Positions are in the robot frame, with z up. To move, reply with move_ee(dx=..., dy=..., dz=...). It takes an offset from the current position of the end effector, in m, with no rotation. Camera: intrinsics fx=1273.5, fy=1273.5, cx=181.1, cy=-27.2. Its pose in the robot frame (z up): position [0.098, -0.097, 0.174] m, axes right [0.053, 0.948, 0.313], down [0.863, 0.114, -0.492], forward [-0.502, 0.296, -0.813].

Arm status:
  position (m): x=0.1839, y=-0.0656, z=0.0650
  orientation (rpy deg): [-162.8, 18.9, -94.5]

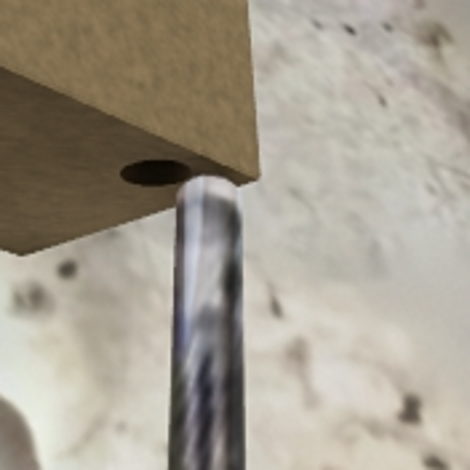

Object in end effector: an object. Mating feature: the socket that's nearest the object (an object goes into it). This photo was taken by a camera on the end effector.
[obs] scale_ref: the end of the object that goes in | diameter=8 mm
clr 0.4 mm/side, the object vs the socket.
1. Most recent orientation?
[-162.8, 18.9, -94.5]
